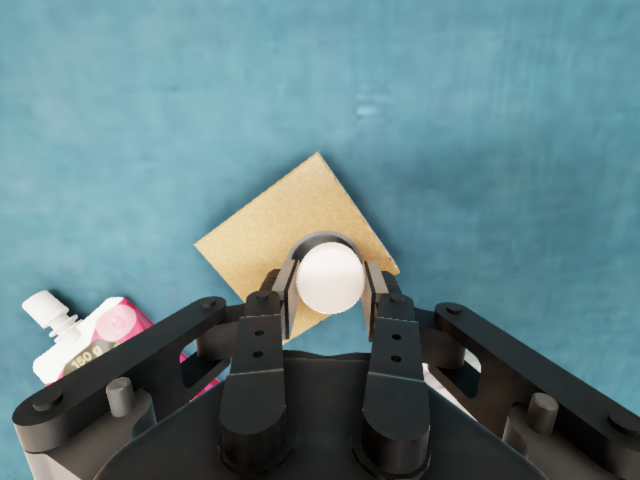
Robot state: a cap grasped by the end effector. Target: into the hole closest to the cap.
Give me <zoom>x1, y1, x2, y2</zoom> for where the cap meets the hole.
<zoom>270, 200, 400, 330</zoom>
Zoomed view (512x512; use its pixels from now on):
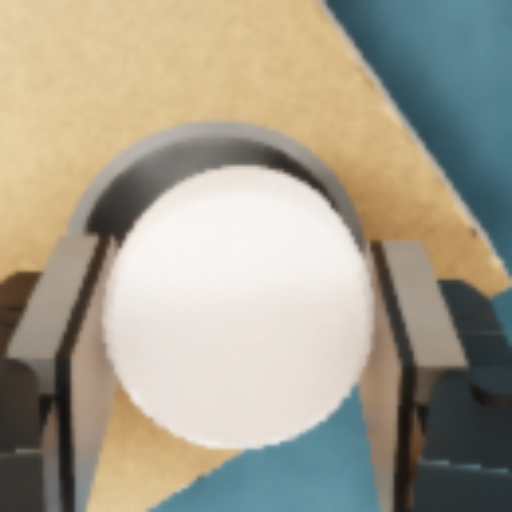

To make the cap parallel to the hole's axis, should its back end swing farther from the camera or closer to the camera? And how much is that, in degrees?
farther, 11 degrees
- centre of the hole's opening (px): x=213, y=264
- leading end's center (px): x=237, y=284
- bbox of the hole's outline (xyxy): [77, 136, 349, 387]
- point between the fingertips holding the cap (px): x=238, y=329
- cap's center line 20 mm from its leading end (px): x=236, y=320
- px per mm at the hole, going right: 7.2
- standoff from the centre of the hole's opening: 5.9 mm
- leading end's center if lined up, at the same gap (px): x=212, y=281
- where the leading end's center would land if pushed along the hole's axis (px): x=237, y=267
